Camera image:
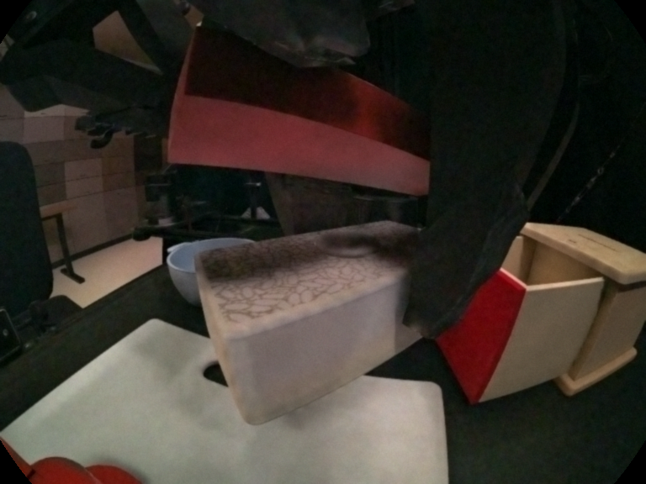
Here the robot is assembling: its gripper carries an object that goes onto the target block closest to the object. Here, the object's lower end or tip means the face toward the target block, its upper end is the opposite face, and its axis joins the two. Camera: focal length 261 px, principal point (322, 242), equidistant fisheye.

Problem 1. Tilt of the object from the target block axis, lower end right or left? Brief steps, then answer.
Lower end at (364, 167)
10 mm back along its center line: (361, 125)
If it were straight, that would be at (365, 121)
The difference has a component of 3.6 px left
At about 4.67 px/mm, that's 3.6 / 4.67 = 0.8 mm
Its upper end leans asin(0.8 / 10) = 5° that way, so its lower end points right
So: Right

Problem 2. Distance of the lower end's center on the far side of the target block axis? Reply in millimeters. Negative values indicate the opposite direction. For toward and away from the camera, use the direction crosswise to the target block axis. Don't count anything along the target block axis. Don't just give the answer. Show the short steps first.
Lower end at (364, 167), target block at (348, 238)
Gap along the axis ≈ 16.9 mm
Pushed straight on, it lands at (360, 244)
Its miss has a component of 6.0 px closer to the camera
Scale that way ≈ 1.22 px/mm
Offset = 6.0 / 1.22 = 4.9 mm
So: -4.9

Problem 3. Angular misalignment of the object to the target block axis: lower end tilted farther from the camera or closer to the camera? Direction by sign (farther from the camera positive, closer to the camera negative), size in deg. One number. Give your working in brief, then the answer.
If it were straight, the object would be seen about 90° from end-on
It's seen about 107° from end-on
Its upper end leans 107 - 90 = 17° farther from the camera, so its lower end points closer to the camera
So: -17
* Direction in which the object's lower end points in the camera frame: [0.02, 1.00, -0.01]
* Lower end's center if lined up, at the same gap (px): (351, 167)
